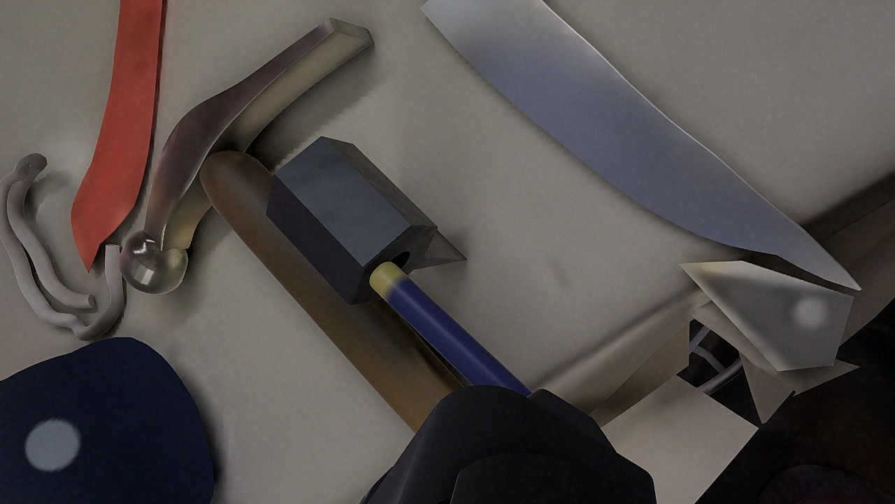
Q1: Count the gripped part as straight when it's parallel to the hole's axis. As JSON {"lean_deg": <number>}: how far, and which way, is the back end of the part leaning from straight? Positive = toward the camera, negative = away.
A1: {"lean_deg": 5}
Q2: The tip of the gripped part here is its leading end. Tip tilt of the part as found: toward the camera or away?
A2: As found, the tip is tilted 5° away from the camera.
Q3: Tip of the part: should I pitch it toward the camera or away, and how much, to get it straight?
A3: Toward, 5°
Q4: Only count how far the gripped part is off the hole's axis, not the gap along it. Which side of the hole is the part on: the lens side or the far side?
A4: the lens side
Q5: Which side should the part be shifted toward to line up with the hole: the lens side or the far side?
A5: the far side
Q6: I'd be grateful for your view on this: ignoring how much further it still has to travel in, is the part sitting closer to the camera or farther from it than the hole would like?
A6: closer
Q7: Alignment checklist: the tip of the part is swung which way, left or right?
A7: left
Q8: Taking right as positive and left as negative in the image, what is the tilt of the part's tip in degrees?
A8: -3°
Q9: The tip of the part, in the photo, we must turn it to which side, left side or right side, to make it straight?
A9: right
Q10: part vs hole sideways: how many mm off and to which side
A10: 3.9 mm, left
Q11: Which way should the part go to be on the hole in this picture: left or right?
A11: right
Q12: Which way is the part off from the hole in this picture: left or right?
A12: left
